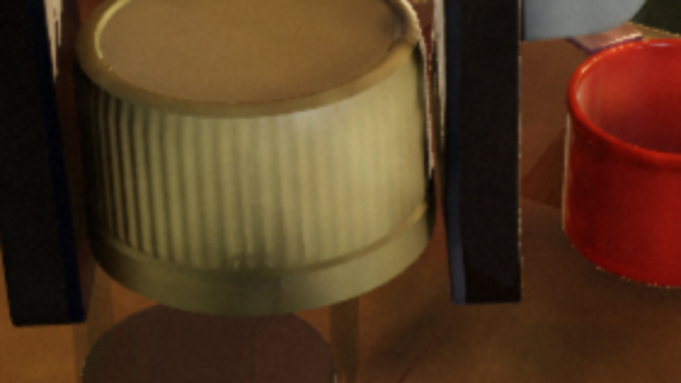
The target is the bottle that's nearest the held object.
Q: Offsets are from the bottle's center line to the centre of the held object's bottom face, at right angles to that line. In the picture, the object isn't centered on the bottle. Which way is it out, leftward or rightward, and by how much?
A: Rightward, 4.6 mm
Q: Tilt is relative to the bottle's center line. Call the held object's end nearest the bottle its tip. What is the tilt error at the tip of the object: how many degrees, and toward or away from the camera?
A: 4° toward the camera
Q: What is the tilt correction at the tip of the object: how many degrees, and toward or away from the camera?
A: 4° away from the camera
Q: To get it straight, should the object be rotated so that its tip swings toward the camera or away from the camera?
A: Away from the camera
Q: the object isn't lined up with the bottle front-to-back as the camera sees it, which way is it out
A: back, away from the camera
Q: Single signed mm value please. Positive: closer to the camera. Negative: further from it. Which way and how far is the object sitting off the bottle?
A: -1.7
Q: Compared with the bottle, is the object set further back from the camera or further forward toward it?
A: Further back
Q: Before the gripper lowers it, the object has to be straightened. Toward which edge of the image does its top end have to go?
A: Right
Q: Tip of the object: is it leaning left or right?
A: Right.
